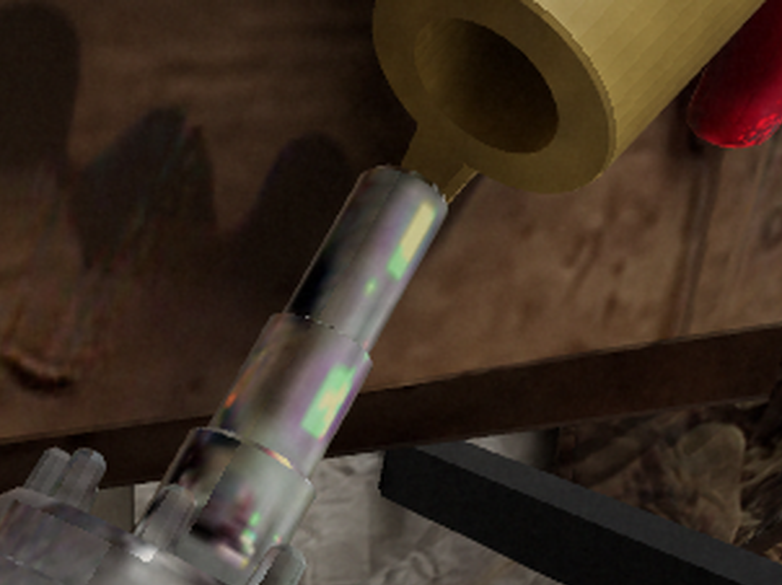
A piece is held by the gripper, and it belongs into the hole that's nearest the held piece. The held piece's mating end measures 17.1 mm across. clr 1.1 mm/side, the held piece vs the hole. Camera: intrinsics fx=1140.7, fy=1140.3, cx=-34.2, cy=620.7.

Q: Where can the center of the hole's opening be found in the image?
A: (483, 88)
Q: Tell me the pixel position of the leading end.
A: (407, 189)
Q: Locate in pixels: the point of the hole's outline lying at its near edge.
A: (519, 49)
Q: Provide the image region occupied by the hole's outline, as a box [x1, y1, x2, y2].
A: [414, 17, 558, 153]
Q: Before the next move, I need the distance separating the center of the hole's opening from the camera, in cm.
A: 15.4 cm
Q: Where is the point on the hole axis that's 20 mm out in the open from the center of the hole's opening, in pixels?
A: (359, 222)
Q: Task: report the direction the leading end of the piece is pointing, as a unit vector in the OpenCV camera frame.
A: [0.49, -0.87, -0.04]
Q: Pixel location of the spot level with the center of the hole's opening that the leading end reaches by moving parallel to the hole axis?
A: (465, 126)
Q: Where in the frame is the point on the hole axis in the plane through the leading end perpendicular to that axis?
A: (421, 155)
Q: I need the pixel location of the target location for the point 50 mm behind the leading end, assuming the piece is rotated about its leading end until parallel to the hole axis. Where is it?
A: (124, 494)
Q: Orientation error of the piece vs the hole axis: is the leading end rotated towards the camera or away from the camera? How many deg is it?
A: away, 2°
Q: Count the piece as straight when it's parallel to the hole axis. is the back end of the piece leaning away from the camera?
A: no
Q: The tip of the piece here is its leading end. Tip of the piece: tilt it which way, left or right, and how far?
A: 14° to the right
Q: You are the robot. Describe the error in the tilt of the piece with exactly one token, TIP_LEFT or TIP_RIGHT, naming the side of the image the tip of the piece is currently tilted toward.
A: TIP_LEFT
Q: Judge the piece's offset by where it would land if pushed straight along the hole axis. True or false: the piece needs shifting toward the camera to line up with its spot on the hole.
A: True
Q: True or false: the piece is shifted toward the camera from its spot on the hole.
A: False
